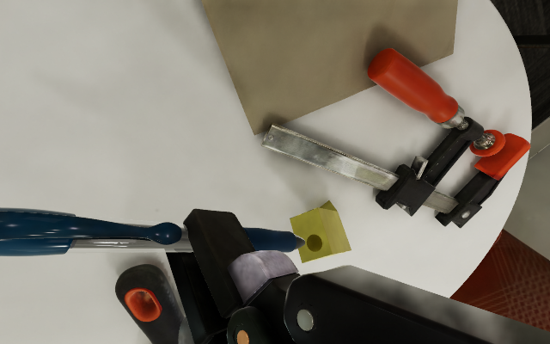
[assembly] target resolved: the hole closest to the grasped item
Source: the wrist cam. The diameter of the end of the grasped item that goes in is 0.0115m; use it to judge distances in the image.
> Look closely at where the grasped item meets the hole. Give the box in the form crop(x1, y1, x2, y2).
crop(260, 200, 370, 310)
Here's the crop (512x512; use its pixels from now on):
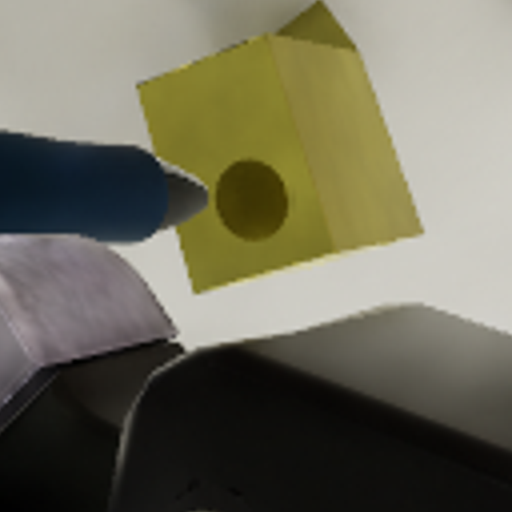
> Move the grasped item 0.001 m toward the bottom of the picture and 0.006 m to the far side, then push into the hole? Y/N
No. Swing the grasped item's back end 3 degrees toward the bottom of the picture and 4 degrees to the near side, pivoting on its leading end. Then make that move, and slide it straight in.
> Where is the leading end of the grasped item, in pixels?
x=197, y=196
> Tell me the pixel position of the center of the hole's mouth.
x=250, y=199
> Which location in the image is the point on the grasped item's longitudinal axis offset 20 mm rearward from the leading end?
x=108, y=193
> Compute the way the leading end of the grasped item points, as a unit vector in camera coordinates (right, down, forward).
[0.61, 0.24, 0.76]
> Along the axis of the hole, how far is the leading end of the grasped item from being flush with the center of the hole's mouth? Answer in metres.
0.030 m
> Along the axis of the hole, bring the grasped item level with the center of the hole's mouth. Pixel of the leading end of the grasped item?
x=285, y=190
